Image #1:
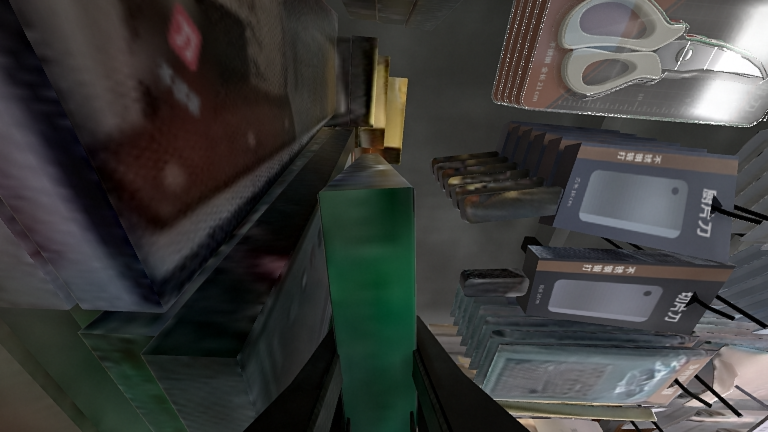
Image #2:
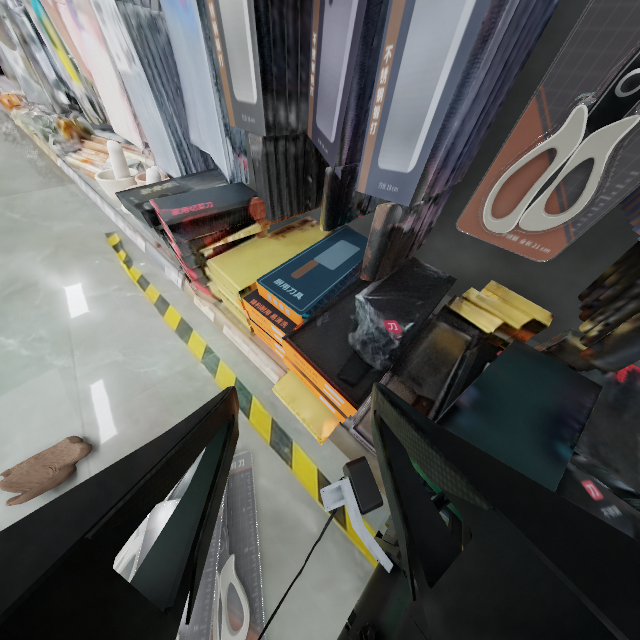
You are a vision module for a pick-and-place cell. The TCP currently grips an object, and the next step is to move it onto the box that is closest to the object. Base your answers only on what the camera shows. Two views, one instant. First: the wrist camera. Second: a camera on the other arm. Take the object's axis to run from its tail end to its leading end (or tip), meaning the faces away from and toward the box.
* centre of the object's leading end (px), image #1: (360, 229)
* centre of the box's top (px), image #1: (338, 228)
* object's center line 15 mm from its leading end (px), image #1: (378, 228)
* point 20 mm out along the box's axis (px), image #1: (362, 230)
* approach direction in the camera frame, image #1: [-1.00, -0.06, -0.05]
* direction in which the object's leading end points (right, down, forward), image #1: [-1.00, 0.06, -0.03]
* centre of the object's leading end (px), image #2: (505, 420)
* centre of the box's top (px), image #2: (496, 422)
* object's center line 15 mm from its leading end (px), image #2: (513, 417)
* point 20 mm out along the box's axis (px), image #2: (507, 420)
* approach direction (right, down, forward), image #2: [-0.06, 0.60, 0.79]
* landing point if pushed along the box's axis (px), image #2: (495, 423)
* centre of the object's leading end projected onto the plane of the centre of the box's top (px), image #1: (338, 228)
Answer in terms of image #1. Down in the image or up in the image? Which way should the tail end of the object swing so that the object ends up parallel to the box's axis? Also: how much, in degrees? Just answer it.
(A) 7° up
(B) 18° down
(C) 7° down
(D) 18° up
C
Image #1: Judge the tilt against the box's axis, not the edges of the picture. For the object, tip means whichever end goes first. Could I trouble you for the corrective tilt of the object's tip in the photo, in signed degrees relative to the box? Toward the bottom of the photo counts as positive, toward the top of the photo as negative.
-7°
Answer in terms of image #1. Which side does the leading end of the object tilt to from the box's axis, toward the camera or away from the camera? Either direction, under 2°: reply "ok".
ok
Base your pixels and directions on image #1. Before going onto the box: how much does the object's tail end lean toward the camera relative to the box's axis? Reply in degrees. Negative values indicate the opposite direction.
1
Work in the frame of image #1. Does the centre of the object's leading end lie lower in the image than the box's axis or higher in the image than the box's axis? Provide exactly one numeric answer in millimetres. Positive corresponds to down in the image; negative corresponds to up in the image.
-0.3
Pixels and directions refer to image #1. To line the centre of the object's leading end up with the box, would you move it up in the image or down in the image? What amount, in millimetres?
0.3 mm down
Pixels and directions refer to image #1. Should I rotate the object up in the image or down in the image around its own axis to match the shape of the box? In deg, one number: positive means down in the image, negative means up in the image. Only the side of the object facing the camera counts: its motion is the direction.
13
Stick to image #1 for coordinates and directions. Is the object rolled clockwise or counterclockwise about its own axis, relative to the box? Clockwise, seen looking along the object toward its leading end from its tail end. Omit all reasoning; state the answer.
clockwise
